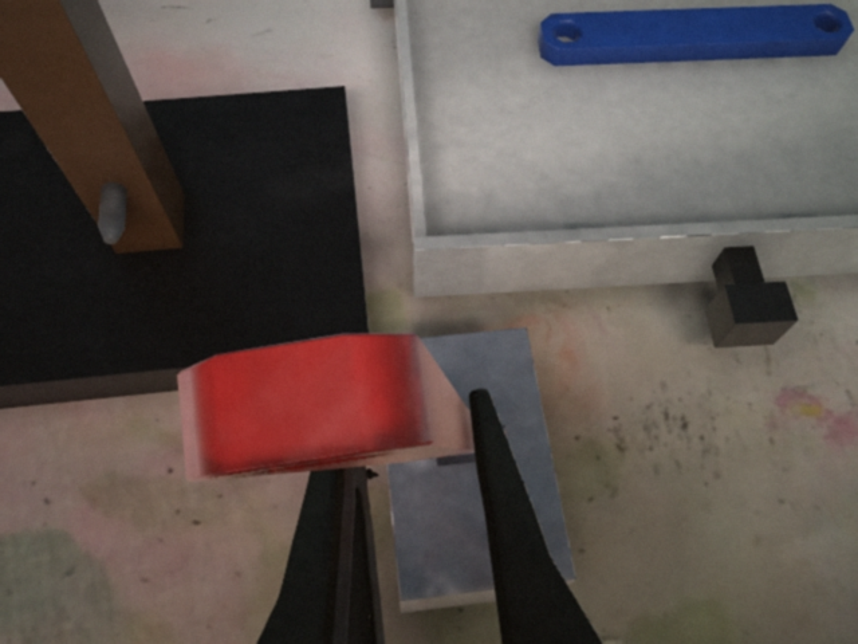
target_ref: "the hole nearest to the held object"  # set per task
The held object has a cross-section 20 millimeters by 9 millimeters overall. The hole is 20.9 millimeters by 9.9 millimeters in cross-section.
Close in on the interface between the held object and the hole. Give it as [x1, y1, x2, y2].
[280, 220, 570, 510]
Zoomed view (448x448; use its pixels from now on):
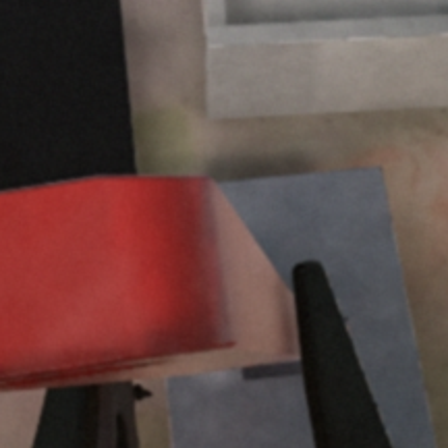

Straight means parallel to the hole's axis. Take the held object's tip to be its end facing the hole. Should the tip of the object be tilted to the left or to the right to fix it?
The tip should be tilted to the left.

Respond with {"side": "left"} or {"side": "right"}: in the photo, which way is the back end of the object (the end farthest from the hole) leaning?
{"side": "left"}

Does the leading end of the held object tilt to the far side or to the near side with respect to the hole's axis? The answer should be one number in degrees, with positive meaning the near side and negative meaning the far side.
-17

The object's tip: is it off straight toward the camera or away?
Away, by 17°.
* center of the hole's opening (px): [296, 348]
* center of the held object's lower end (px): [250, 340]
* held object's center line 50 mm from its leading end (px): [223, 334]
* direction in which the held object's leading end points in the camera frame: [0.09, 0.17, 0.98]
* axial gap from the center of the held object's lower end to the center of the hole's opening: 3 mm
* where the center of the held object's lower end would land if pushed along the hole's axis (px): [249, 346]
